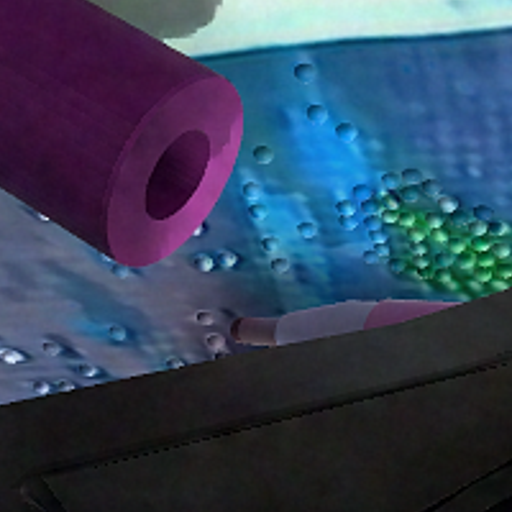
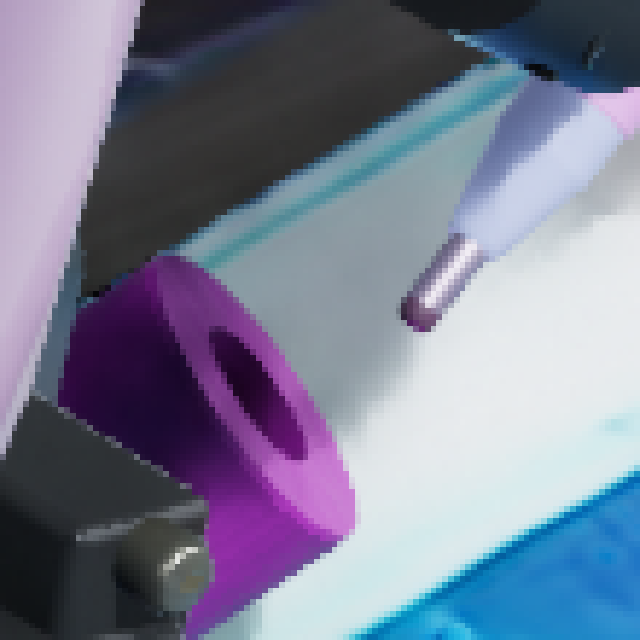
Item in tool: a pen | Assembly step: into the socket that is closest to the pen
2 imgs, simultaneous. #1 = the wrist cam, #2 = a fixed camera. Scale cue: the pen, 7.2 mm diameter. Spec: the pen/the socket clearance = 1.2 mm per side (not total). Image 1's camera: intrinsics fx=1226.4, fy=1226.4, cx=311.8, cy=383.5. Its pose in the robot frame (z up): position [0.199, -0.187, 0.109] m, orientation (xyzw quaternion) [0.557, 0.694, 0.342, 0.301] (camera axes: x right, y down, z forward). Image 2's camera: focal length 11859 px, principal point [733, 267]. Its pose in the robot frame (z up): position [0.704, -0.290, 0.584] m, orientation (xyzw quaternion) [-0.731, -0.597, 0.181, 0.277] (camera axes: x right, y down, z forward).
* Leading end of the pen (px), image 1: [237, 329]
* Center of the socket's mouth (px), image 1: [178, 175]
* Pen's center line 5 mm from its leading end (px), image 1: [279, 332]
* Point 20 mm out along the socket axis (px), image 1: [348, 277]
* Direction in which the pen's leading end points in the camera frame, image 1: [-0.80, -0.08, 0.59]
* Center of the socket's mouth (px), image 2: [258, 394]
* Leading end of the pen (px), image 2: [411, 323]
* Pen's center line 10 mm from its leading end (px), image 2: [513, 189]
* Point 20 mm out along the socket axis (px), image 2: [528, 211]
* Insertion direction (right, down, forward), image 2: [-0.81, 0.54, 0.22]
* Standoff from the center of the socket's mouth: 1.27 cm
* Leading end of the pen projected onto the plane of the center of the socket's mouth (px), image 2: [238, 440]
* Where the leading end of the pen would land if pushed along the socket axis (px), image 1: [134, 264]
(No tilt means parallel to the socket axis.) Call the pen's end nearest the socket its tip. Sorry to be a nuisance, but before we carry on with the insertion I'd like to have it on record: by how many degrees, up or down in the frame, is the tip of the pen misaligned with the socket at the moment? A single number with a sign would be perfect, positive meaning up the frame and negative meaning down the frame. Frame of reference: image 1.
-22°
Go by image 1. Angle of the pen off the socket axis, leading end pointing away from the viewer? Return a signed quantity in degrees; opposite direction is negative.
21
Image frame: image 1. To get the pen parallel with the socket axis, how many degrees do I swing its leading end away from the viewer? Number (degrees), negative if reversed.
-21
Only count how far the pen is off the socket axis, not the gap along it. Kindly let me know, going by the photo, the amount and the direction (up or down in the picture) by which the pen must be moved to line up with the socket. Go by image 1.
Up, 9.4 mm
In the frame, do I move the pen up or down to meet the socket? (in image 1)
up
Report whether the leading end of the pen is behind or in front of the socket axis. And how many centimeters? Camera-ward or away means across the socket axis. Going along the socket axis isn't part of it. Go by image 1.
Behind, 0.19 cm
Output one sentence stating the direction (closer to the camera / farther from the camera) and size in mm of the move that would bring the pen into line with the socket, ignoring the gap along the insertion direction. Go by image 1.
Move it 1.9 mm closer to the camera.
